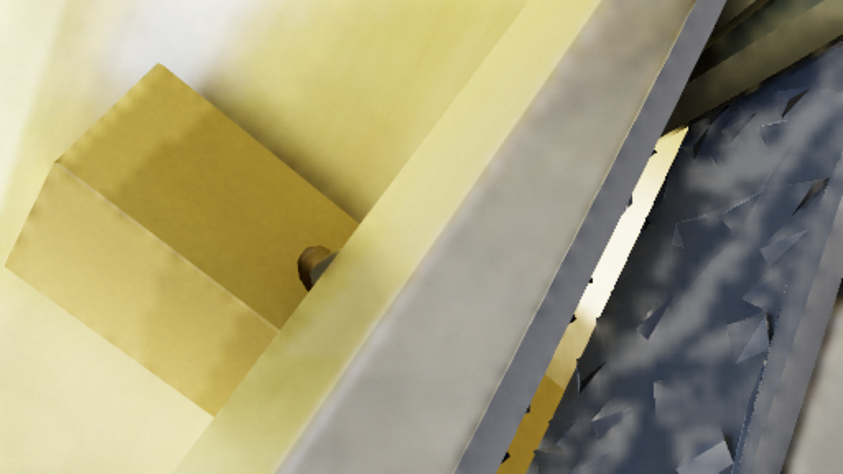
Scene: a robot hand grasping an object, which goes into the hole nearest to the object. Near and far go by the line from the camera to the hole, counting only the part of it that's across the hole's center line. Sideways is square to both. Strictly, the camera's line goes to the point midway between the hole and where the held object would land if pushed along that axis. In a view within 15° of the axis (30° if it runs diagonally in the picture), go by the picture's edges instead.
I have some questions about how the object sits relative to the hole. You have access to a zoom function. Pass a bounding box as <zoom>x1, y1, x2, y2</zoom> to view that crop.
<zoom>220, 220, 440, 440</zoom>
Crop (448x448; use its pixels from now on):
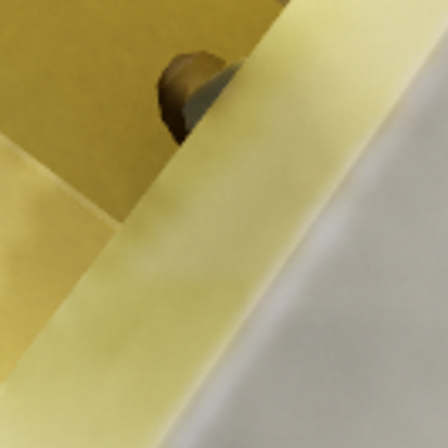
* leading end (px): [253, 159]
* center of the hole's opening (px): [242, 133]
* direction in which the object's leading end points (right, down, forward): [-0.52, 0.39, 0.76]
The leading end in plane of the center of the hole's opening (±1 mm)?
no
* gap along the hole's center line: 2.9 mm
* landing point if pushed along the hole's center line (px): [235, 172]
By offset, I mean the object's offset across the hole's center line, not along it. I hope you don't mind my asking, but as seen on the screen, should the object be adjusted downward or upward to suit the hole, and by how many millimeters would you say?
Upward, 2.0 mm
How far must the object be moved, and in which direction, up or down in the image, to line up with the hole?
2.0 mm up
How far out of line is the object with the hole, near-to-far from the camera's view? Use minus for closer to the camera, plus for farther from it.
-2.7 mm
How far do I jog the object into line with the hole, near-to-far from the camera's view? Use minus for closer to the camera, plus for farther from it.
+2.7 mm
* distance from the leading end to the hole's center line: 3.3 mm
